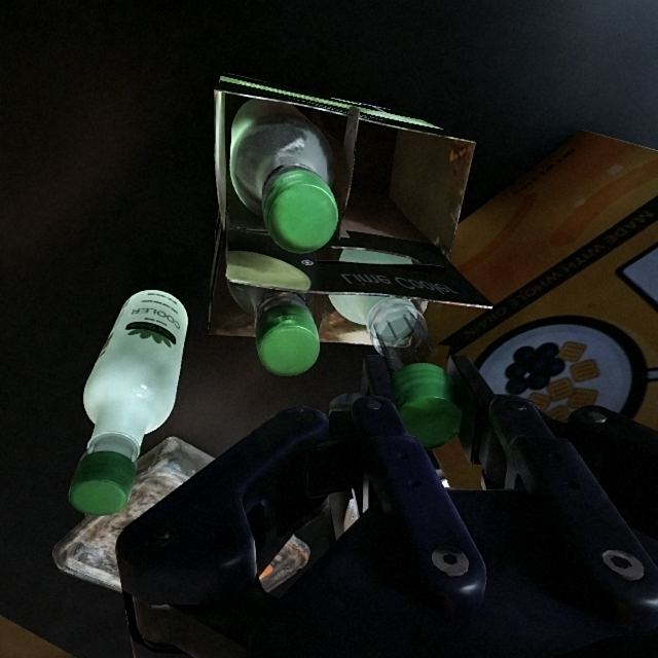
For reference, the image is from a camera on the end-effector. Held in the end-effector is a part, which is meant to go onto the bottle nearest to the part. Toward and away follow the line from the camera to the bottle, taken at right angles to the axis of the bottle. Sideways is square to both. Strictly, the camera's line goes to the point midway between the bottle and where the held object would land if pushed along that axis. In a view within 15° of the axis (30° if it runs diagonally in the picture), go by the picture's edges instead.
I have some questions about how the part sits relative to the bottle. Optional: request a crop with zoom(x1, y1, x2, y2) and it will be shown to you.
zoom(270, 260, 470, 460)
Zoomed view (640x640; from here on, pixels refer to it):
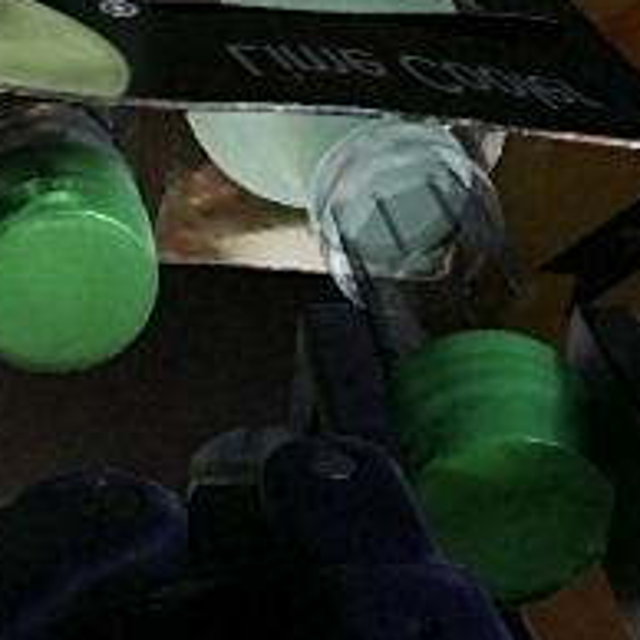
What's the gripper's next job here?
Swing the part's back end 9 degrees to the right, pivoting on its leading end. Shift the part 4.2 mm to the right and 8.1 mm away from the viewer. Then guide it straight on.
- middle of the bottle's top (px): [447, 297]
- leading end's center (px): [471, 417]
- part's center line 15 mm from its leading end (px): [494, 514]
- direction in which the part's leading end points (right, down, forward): [-0.01, -0.55, 0.83]
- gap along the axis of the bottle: 30.6 mm
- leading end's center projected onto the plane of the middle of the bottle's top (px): [395, 268]
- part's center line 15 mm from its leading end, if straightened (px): [517, 508]
